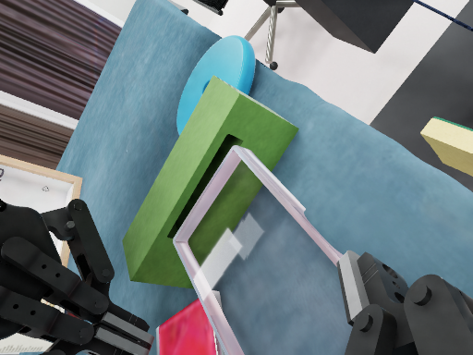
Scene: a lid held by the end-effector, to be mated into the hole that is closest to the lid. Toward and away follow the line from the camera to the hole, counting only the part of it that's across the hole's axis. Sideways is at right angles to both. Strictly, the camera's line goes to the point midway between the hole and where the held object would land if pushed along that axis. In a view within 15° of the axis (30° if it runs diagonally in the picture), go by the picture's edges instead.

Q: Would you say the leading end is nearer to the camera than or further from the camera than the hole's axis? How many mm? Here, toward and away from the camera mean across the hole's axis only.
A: 1.6 mm further

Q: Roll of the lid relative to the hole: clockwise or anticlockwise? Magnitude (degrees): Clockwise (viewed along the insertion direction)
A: 2° anticlockwise

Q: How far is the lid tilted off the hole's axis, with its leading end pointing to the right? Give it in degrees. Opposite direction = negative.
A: -1

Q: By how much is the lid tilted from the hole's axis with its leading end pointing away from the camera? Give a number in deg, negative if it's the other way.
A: -10
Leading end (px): (207, 195)
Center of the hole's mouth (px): (203, 190)
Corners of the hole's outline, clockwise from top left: (227, 133), (243, 140), (182, 240), (166, 237)
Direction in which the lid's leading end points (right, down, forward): [-0.47, -0.59, 0.66]
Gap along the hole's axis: 4.9 mm
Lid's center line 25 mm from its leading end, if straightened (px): (221, 218)
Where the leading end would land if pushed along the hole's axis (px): (204, 191)
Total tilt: 10°
